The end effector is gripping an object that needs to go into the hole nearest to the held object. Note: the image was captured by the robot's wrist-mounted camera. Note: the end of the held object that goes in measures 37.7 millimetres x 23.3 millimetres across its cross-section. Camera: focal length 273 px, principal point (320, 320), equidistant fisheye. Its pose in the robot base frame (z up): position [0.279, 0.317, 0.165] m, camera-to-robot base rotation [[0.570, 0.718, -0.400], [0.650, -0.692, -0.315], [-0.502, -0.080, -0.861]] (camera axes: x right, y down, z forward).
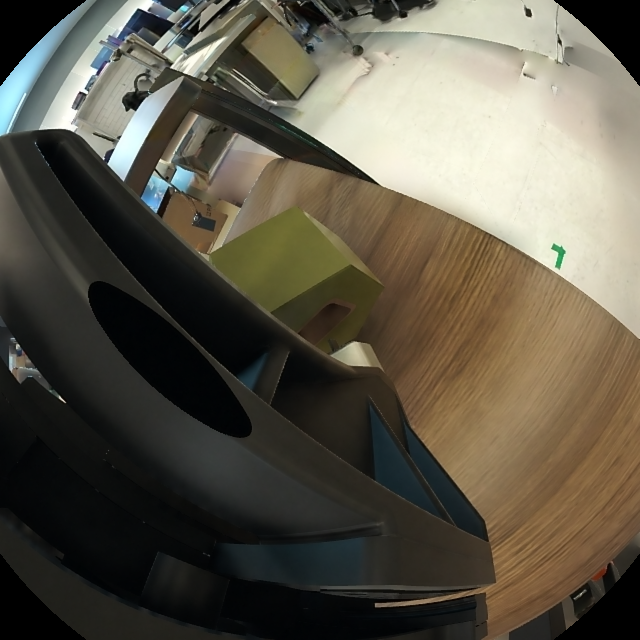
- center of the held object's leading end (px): (321, 346)
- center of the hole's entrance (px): (313, 333)
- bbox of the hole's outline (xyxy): [271, 301, 353, 359]
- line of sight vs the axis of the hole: 69°
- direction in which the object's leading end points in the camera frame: [-0.40, -0.82, 0.41]
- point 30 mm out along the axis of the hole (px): (349, 385)
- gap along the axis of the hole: 0.8 cm
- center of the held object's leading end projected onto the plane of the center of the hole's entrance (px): (312, 334)
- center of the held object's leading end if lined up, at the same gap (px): (322, 346)

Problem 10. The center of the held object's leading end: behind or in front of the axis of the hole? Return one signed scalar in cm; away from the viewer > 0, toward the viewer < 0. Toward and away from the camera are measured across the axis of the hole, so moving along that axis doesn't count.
0.0

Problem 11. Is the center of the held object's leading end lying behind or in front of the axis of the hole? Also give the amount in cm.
0.0 cm

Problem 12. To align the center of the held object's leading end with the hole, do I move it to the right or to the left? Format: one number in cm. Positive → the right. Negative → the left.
0.0

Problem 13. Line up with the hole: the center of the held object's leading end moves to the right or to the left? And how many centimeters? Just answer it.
0.0 cm

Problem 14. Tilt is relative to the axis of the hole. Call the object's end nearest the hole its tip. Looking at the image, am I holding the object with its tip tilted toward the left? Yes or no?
No

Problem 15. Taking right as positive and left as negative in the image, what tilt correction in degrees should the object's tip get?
-9°

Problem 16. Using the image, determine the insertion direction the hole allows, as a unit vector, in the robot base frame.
[-1.00, 0.05, 0.00]

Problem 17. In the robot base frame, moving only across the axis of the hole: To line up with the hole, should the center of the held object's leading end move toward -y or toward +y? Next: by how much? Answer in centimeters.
0.0 cm

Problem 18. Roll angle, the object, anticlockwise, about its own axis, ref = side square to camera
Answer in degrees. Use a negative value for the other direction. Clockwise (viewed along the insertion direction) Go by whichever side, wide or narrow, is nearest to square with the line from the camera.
28

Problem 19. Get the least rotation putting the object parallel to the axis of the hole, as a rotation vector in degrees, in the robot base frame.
[0, 5, 7]
